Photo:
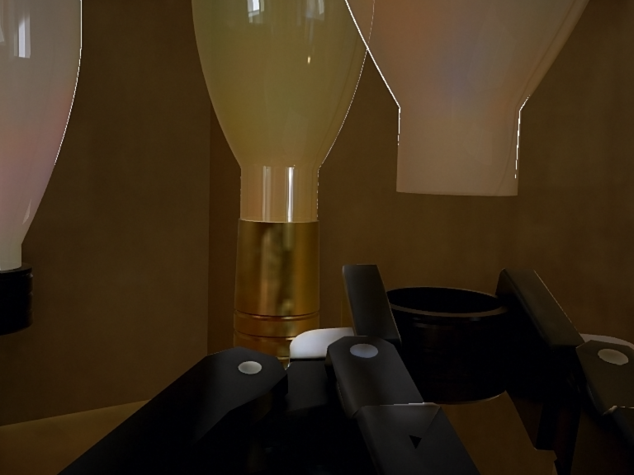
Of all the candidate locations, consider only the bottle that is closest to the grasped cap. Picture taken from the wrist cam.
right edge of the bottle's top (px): (517, 195)
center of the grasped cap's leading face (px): (441, 299)

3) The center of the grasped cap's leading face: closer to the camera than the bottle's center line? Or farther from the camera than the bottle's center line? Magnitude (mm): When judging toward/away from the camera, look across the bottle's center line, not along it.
Can't tell exactly from this view: somewhere between 23 mm closer and 4 mm farther. I'd look again from closer, or from another side.

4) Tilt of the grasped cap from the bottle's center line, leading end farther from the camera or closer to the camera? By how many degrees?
closer, 2°
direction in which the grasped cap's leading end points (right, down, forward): [0.03, -0.99, -0.14]
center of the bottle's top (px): (455, 193)
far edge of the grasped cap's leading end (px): (442, 285)
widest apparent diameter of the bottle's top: 120 px
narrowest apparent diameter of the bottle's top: 4 px
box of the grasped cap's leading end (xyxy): [371, 285, 513, 315]
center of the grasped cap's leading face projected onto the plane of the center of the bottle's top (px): (446, 192)
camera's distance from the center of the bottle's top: 16.3 cm
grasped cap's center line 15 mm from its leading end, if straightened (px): (438, 368)
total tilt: 2°
